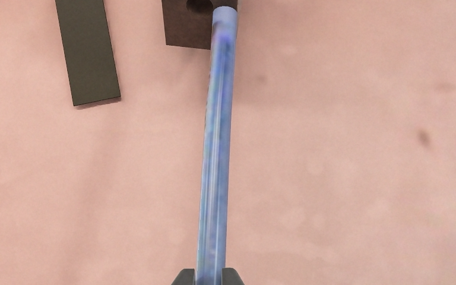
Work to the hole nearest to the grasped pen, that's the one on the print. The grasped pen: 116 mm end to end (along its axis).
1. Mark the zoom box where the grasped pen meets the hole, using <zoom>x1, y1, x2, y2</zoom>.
<zoom>160, 0, 310, 150</zoom>
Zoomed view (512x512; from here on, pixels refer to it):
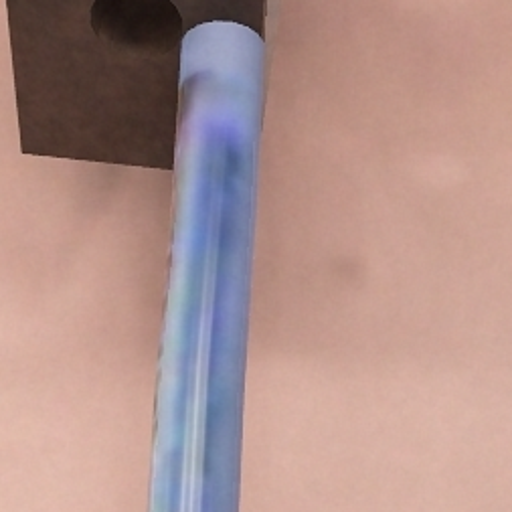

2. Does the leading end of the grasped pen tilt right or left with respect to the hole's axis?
Left

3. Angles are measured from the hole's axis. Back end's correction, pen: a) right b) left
b

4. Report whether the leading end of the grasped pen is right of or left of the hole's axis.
Right

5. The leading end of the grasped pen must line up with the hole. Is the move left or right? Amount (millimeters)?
Left, 8.1 mm

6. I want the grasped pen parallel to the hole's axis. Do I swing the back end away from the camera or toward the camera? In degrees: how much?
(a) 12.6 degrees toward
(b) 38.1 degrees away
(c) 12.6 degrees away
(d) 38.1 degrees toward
a

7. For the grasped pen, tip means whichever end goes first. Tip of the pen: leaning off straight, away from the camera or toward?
Toward

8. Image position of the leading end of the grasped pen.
(223, 46)

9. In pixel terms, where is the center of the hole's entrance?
(136, 22)

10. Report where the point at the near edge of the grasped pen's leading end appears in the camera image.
(230, 21)

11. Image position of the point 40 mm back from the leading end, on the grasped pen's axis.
(200, 457)

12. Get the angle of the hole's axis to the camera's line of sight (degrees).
41.2 degrees

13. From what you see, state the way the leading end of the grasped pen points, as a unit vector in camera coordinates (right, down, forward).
[0.04, -0.94, 0.35]

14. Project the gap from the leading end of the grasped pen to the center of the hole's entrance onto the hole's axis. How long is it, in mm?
1.2 mm

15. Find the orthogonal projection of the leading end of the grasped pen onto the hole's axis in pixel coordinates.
(134, 31)

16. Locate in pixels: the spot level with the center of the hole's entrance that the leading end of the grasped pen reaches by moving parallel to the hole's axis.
(224, 37)
